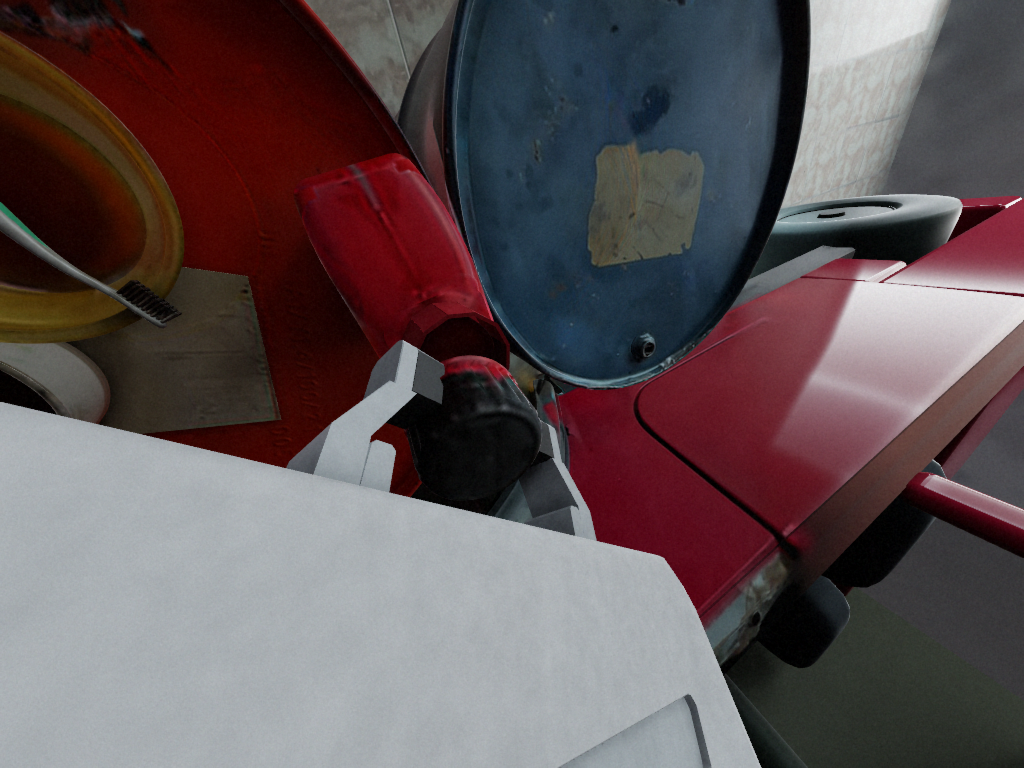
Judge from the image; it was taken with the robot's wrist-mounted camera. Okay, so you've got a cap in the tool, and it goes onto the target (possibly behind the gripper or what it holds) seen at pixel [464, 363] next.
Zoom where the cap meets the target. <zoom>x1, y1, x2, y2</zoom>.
<zoom>340, 220, 620, 500</zoom>
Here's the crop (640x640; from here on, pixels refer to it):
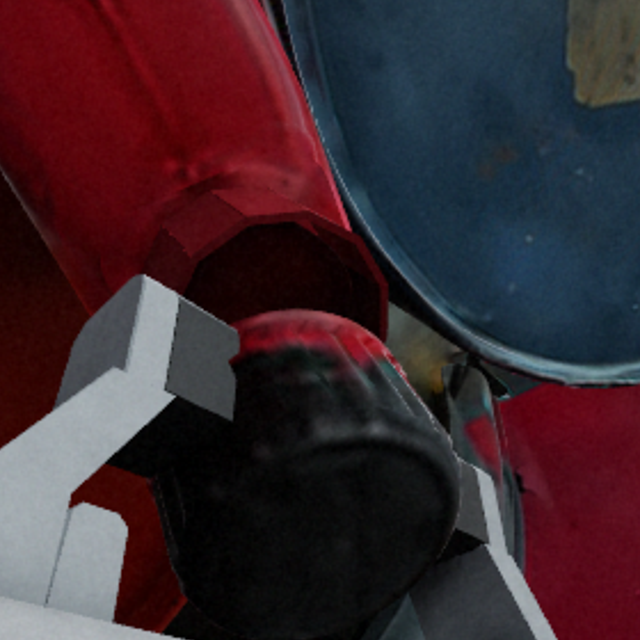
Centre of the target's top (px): (285, 328)
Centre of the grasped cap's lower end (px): (282, 432)
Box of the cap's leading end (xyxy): [141, 310, 404, 537]
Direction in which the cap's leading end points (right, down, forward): [-0.39, -0.48, 0.79]
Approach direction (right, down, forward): [-0.45, -0.38, 0.80]
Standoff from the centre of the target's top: 4.6 mm
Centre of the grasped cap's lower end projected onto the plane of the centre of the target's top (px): (273, 420)
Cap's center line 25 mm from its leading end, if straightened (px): (341, 514)

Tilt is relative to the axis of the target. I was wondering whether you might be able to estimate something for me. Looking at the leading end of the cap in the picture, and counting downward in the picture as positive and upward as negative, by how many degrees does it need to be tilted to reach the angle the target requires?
+5°

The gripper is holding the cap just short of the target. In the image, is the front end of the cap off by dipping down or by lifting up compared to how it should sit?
up

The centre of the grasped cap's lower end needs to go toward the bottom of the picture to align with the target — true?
No

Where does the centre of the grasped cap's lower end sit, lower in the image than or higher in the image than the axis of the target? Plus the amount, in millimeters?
Lower, 16.3 mm
